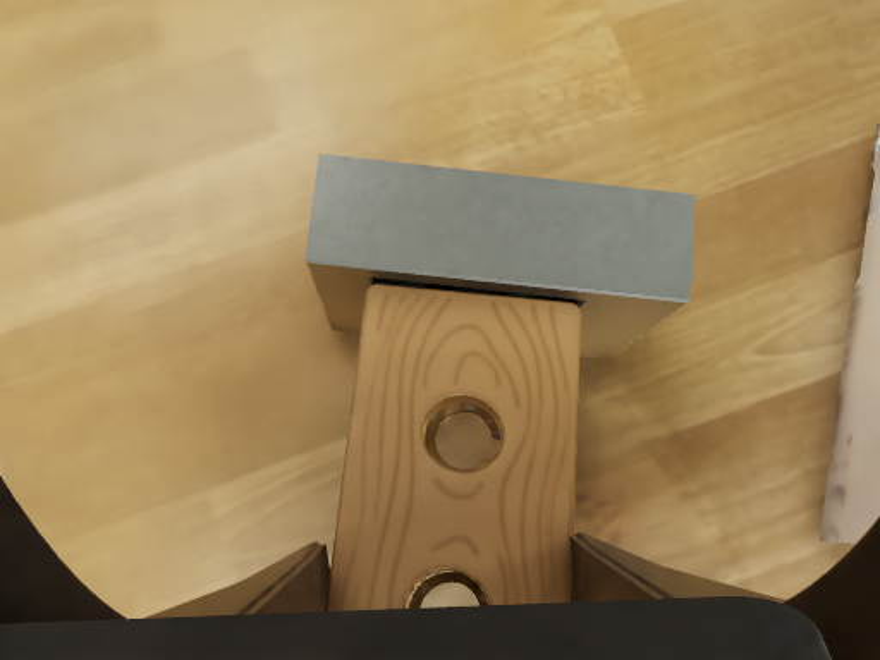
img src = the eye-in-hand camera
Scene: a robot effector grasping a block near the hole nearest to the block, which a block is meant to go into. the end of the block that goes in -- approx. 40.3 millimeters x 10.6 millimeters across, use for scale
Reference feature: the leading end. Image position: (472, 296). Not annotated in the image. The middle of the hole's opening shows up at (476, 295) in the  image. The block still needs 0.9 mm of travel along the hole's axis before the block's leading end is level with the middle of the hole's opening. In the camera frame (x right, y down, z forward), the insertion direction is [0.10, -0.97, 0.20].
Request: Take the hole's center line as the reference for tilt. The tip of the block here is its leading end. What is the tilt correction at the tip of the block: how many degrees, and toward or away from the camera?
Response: 7° toward the camera
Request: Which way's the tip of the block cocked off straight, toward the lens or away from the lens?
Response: Away
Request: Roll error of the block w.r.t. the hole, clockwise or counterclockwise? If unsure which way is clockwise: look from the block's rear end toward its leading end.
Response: counterclockwise
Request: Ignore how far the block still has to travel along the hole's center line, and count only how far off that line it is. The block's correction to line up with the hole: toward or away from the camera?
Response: Away
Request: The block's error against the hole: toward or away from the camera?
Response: Toward
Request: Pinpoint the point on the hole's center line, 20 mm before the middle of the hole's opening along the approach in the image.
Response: (466, 397)
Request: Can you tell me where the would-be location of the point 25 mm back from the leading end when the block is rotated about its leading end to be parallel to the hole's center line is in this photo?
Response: (460, 427)
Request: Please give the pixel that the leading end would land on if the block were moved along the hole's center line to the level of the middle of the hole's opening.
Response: (473, 292)
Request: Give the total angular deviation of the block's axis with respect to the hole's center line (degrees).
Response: 7
